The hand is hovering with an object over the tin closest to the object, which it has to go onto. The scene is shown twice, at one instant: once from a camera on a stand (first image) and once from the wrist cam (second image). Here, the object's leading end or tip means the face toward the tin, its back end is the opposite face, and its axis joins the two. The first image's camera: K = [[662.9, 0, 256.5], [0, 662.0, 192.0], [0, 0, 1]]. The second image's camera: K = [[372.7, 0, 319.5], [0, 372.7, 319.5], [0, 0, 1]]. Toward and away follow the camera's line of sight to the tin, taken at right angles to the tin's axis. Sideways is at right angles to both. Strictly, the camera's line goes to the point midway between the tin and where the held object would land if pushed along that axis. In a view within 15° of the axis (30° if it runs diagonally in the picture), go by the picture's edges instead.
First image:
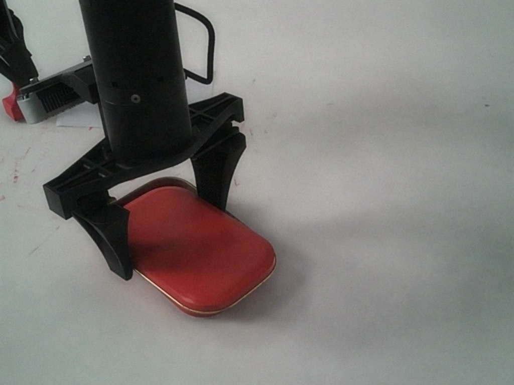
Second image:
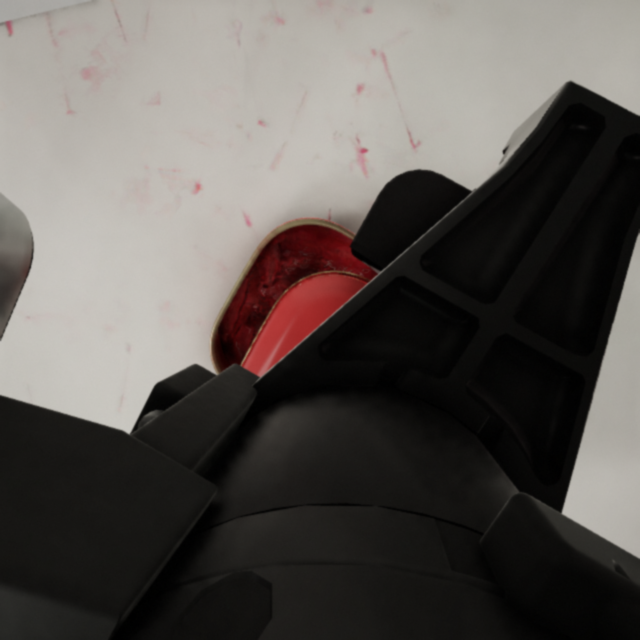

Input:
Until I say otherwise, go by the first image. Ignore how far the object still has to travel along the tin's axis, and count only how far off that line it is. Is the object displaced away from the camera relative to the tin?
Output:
No
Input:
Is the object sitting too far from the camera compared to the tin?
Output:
No
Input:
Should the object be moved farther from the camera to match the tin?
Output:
Yes
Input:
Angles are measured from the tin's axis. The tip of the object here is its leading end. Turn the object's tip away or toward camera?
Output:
away
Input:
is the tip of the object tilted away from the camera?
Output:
no
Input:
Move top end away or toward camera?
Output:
toward
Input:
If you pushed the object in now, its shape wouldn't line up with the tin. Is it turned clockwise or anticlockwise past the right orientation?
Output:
It's turned anticlockwise past it.
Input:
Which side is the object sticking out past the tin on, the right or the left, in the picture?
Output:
right
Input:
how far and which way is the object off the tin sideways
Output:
1.5 mm right
